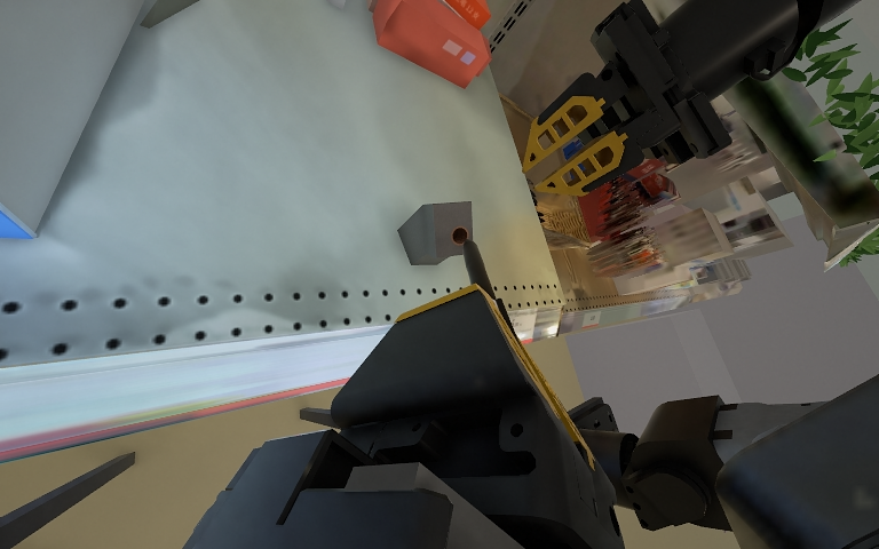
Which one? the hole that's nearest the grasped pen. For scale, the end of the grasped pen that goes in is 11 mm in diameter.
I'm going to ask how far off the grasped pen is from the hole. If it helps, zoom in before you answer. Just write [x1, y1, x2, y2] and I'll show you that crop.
[400, 180, 520, 300]
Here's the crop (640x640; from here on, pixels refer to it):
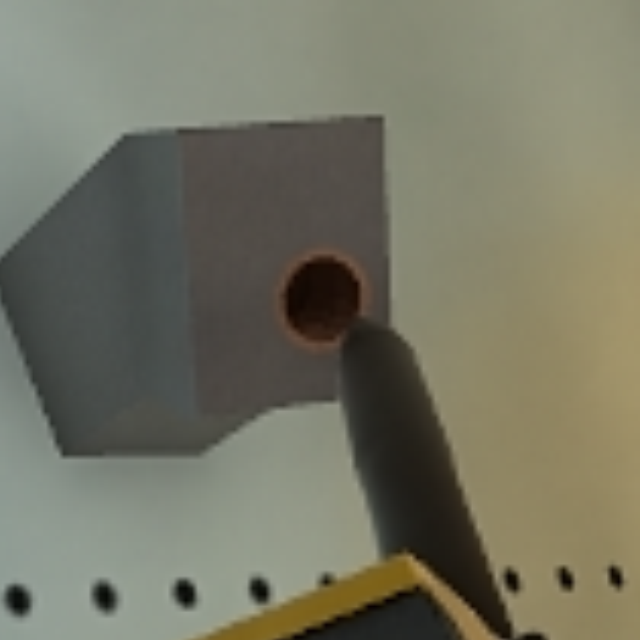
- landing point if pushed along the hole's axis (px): [313, 313]
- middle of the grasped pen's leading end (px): [363, 325]
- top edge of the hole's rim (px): [332, 257]
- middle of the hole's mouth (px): [322, 300]
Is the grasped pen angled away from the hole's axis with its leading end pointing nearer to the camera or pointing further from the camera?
further
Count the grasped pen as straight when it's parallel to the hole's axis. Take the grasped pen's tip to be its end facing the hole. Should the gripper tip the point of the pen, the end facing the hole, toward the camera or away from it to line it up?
Toward the camera
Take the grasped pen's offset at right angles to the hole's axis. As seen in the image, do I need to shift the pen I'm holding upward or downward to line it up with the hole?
upward
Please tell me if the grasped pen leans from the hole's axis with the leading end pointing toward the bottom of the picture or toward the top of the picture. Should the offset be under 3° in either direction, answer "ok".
up
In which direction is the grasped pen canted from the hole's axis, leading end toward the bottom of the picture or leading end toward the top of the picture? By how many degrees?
up, 17°
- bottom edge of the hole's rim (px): [312, 341]
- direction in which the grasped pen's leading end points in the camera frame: [-0.02, -0.44, 0.90]
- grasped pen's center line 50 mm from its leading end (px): [409, 472]
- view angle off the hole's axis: 24°
